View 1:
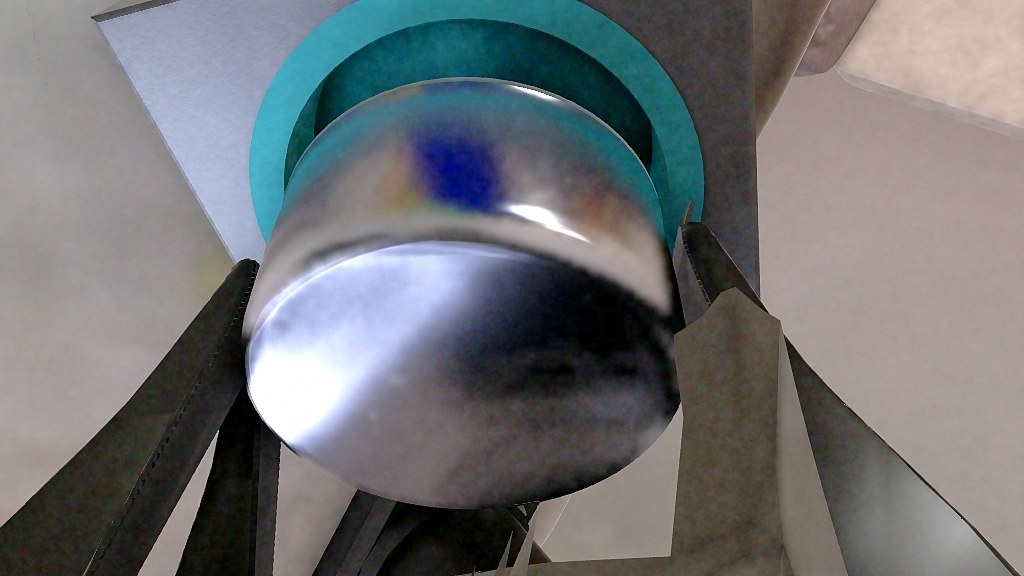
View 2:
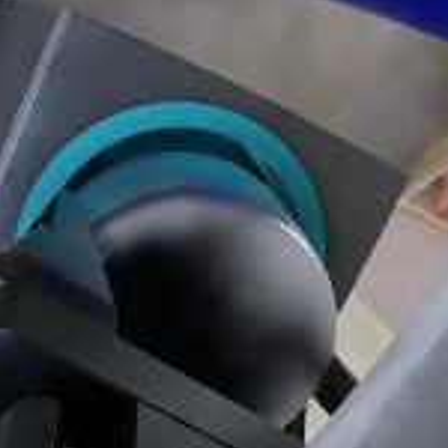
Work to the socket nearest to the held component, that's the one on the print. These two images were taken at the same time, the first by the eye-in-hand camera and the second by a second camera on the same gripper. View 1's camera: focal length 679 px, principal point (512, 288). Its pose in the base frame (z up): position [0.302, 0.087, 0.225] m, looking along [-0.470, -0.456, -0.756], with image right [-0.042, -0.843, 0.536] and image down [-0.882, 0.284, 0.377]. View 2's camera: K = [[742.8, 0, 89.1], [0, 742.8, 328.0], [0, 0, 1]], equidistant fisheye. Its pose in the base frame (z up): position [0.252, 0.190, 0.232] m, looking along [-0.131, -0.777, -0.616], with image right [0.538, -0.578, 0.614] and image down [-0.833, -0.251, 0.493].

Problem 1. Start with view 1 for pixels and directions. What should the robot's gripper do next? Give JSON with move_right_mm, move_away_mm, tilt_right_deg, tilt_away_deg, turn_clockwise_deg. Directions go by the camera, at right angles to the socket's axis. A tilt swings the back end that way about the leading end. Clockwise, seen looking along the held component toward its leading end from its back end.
{"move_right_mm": -0.3, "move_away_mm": -4.0, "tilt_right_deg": -3, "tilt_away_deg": -5, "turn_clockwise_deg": 0}
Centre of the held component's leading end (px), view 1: (474, 247)
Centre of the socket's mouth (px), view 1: (476, 216)
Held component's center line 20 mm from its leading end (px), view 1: (470, 322)
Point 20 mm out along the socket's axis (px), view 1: (469, 276)
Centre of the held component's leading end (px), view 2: (169, 281)
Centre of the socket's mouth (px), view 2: (175, 263)
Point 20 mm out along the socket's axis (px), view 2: (192, 289)
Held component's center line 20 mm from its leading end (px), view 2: (183, 317)
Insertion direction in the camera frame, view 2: [-0.10, -0.39, 0.92]
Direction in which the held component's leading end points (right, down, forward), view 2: [-0.07, -0.48, 0.87]
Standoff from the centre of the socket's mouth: 5 mm
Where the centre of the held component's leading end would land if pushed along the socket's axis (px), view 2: (165, 274)
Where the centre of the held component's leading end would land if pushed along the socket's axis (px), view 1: (475, 233)
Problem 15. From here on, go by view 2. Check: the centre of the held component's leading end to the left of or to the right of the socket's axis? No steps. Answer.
Left
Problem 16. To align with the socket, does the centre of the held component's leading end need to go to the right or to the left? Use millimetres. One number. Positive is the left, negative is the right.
-3
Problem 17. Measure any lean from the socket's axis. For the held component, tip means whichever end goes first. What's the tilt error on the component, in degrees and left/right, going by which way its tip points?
2° right
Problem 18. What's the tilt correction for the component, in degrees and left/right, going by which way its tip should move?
2° left
